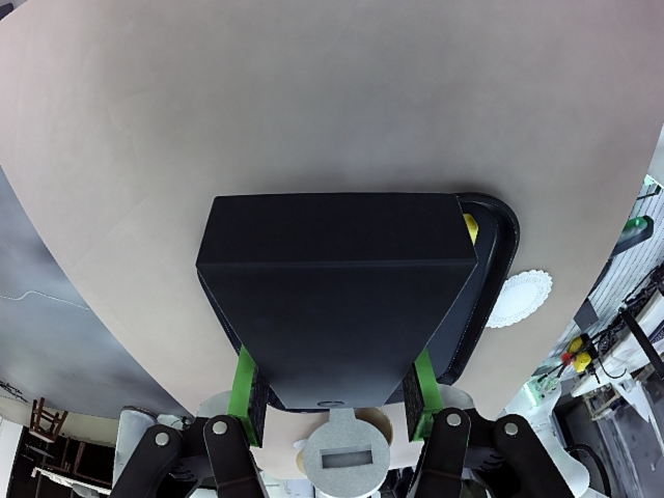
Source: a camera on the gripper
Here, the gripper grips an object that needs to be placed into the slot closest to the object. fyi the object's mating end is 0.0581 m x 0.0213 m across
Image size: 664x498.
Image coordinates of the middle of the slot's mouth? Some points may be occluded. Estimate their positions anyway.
(346, 457)

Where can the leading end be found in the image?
(333, 392)

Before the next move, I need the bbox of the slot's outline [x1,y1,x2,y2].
[318, 444, 374, 469]

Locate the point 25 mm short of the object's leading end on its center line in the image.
(333, 382)

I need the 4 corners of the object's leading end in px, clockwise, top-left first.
(286, 376), (380, 375), (382, 407), (285, 408)

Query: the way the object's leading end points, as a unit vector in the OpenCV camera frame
[0.00, 0.61, 0.79]

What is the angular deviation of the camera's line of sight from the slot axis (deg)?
13

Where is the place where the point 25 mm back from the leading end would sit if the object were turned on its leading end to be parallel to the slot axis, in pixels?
(329, 374)

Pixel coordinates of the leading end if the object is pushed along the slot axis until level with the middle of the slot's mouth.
(348, 462)

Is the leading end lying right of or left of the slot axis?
right

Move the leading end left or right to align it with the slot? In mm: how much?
2.6 mm left

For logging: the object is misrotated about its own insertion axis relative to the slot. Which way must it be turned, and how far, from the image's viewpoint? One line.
counterclockwise 4 degrees

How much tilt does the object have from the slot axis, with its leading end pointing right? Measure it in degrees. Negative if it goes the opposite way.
-5

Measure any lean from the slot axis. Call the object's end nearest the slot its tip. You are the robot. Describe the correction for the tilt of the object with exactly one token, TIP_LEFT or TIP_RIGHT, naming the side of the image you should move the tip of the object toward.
TIP_RIGHT

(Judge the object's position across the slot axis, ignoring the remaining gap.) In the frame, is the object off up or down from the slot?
down

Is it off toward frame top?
No

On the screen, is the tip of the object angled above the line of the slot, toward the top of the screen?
Yes
